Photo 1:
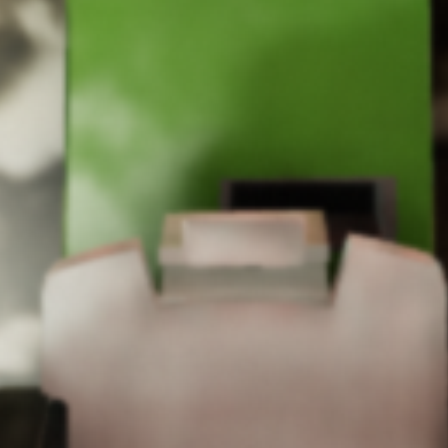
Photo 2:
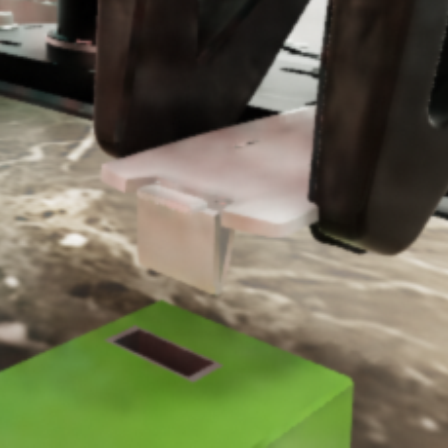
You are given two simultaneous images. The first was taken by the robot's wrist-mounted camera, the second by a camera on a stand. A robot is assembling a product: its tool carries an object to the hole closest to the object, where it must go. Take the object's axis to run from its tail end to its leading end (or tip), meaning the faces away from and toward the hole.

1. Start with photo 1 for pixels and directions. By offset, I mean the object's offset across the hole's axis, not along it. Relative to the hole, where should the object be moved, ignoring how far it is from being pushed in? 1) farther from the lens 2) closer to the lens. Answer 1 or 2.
1
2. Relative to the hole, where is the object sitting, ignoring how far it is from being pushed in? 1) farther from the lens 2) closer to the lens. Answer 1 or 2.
2
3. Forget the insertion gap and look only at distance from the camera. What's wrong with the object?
Too close to the camera.
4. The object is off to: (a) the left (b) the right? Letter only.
a
